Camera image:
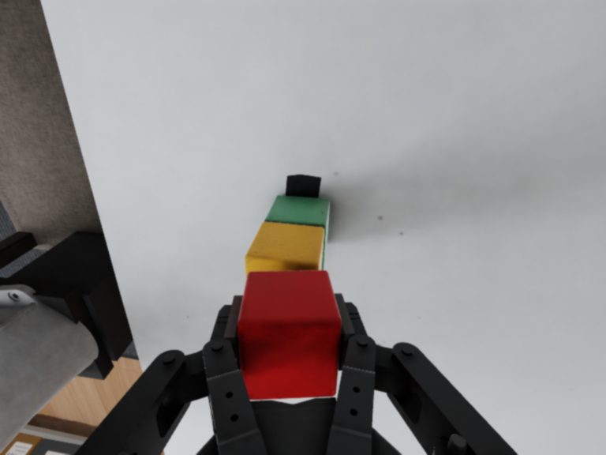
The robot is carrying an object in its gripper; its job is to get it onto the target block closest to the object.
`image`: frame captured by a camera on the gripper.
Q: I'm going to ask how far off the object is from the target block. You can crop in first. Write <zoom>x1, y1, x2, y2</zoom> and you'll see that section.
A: <zoom>190, 240, 370, 420</zoom>
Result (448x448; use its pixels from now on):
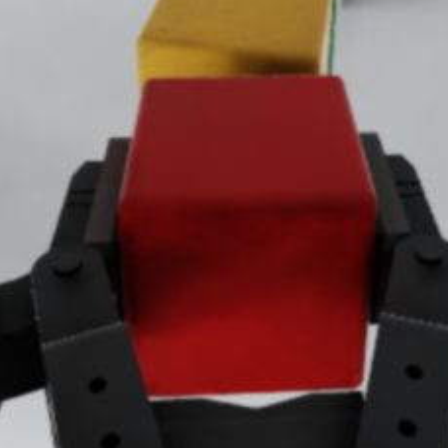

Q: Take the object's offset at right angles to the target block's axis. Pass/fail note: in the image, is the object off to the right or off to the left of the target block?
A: Off to the right

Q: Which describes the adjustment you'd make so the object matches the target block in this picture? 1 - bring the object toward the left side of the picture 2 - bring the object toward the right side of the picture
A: 1

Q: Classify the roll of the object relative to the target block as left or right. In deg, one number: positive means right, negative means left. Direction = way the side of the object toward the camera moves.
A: -1

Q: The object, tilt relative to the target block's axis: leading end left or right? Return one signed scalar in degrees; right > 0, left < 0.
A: -9

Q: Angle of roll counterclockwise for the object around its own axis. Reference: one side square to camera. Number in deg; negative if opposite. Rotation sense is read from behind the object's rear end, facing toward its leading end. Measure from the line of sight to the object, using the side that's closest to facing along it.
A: -2

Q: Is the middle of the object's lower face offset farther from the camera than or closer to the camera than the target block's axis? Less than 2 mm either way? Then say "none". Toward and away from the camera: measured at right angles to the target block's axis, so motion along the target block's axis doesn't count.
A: Closer

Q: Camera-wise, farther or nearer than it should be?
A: Nearer

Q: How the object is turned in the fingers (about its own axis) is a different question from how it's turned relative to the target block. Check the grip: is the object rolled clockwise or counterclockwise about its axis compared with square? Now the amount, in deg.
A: 0°

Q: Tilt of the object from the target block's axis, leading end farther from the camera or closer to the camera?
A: Farther

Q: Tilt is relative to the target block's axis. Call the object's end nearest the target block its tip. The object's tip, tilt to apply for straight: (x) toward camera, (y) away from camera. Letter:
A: x

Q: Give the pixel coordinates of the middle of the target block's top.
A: (225, 124)

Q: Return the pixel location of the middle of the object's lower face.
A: (243, 158)

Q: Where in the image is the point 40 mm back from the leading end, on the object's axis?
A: (248, 278)

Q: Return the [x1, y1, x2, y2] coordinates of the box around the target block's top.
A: [133, 42, 318, 198]

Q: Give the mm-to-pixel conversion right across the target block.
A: 3.8

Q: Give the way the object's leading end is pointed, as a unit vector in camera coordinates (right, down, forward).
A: [-0.06, -0.36, 0.93]

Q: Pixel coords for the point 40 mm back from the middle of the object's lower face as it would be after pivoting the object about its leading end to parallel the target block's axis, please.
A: (208, 300)

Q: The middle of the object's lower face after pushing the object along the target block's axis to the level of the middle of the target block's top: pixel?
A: (253, 118)
